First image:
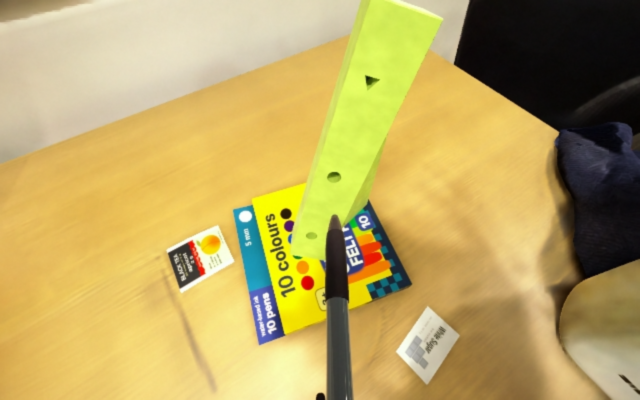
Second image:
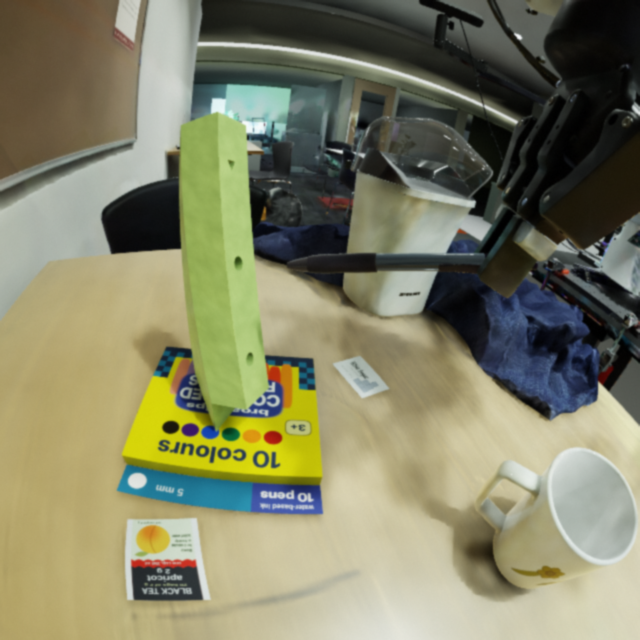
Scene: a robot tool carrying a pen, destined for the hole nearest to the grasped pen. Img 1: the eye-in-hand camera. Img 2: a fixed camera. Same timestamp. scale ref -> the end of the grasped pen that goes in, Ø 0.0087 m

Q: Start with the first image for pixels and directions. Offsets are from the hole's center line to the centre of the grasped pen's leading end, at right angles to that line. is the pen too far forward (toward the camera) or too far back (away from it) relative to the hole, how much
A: too far back, 2.9 mm

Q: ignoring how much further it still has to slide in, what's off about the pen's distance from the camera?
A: it's too far

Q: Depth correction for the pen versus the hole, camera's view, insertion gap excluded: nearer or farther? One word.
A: nearer
